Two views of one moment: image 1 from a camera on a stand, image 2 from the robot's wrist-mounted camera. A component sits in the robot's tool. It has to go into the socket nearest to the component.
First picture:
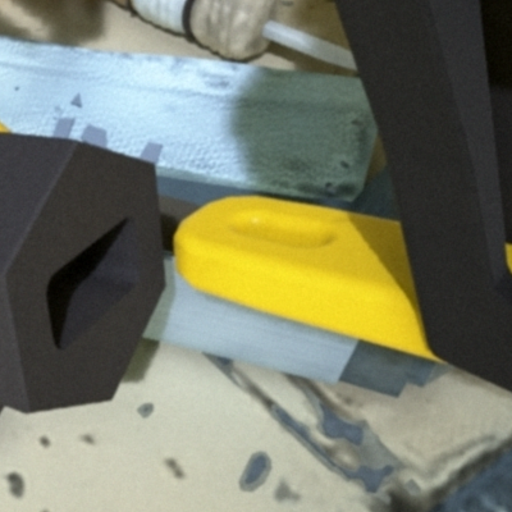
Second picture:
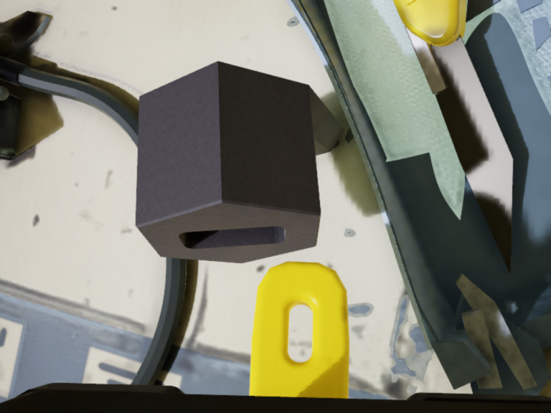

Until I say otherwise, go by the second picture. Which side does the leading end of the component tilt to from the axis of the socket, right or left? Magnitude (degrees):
6° right

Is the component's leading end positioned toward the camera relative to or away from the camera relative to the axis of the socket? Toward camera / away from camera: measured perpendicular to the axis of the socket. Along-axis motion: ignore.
Toward

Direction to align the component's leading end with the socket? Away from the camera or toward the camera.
Away

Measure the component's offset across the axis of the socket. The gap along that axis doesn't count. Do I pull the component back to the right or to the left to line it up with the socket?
left

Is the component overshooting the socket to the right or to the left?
right

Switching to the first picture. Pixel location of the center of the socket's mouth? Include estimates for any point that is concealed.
(96, 281)

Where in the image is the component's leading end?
(192, 232)

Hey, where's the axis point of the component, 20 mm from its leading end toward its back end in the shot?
(294, 257)

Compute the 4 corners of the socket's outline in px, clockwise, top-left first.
(43, 281), (134, 210), (141, 281), (56, 357)

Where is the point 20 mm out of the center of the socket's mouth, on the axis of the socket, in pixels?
(199, 305)

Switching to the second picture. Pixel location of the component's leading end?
(302, 264)

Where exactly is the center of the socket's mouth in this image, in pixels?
(233, 238)

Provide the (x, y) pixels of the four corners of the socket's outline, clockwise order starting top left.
(176, 232), (285, 225), (285, 242), (186, 249)

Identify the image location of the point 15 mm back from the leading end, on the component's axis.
(300, 322)

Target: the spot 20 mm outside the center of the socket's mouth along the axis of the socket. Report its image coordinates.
(236, 311)

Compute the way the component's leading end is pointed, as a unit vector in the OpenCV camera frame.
[0.05, -0.93, 0.36]

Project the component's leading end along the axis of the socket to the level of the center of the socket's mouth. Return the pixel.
(300, 230)

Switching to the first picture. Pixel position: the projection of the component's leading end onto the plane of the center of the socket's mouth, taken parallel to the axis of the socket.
(147, 225)

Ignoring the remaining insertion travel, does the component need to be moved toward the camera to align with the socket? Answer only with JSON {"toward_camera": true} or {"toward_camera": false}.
{"toward_camera": true}

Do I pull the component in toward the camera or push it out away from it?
Pull it in toward the camera, 13.9 mm.

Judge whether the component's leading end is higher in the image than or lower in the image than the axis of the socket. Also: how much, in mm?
12.1 mm higher

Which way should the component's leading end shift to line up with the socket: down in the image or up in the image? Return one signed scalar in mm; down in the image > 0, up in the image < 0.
12.1
